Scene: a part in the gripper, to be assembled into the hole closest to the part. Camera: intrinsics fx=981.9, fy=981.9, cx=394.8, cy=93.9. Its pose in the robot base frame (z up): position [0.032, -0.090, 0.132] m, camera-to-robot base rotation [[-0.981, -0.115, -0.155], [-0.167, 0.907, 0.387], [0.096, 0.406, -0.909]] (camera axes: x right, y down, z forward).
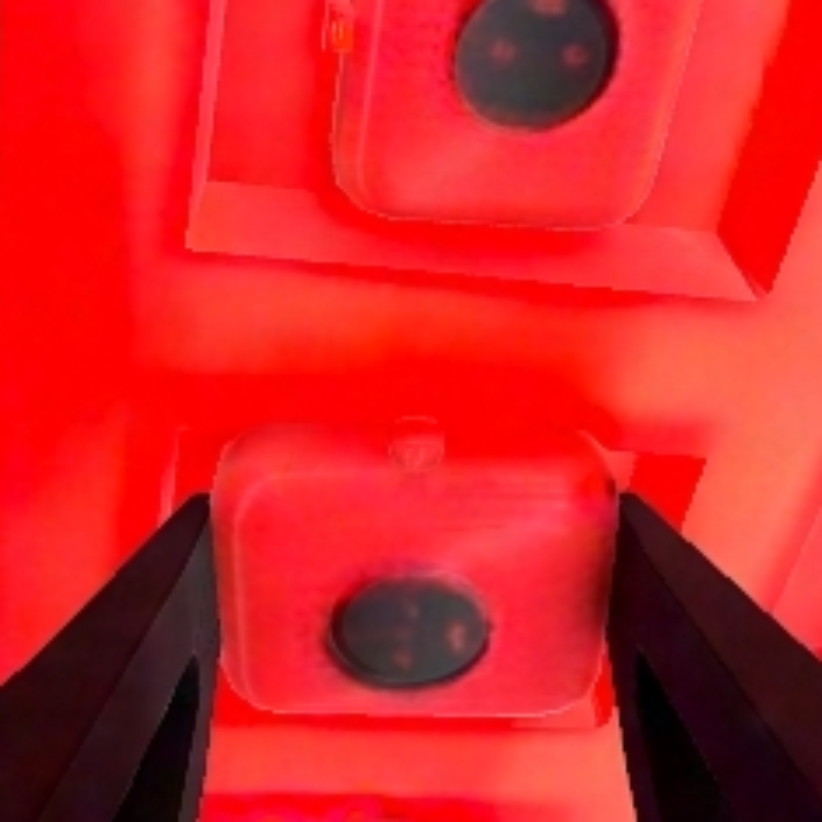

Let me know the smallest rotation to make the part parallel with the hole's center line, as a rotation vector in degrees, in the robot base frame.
[-2, -6, 0]

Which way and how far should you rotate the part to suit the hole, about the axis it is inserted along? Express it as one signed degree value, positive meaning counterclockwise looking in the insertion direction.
-9.0°

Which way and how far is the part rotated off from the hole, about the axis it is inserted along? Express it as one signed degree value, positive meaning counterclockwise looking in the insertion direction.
+9.0°

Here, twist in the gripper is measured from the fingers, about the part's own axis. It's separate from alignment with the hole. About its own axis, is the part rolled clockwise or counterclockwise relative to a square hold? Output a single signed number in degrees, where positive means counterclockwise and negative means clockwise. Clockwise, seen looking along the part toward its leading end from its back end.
-0.7

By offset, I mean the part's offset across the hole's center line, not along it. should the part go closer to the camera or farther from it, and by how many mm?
farther from the camera, 14.1 mm

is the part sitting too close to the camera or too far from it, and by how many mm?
too close to the camera, 14.1 mm

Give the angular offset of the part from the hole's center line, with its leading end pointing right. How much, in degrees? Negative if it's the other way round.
5.2

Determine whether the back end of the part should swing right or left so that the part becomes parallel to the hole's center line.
Right

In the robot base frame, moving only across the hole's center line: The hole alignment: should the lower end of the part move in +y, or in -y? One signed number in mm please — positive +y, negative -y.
13.8

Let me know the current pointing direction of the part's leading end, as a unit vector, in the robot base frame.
[-0.10, 0.03, -0.99]

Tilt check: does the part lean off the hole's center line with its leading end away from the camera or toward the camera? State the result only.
Away

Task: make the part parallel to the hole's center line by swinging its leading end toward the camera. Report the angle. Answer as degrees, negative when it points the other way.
3.1
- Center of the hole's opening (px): (412, 593)
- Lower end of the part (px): (412, 542)
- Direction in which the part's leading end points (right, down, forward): [0.00, -0.37, 0.93]
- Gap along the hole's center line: 5.0 mm
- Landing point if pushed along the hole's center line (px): (407, 506)
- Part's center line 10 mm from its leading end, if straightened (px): (423, 624)
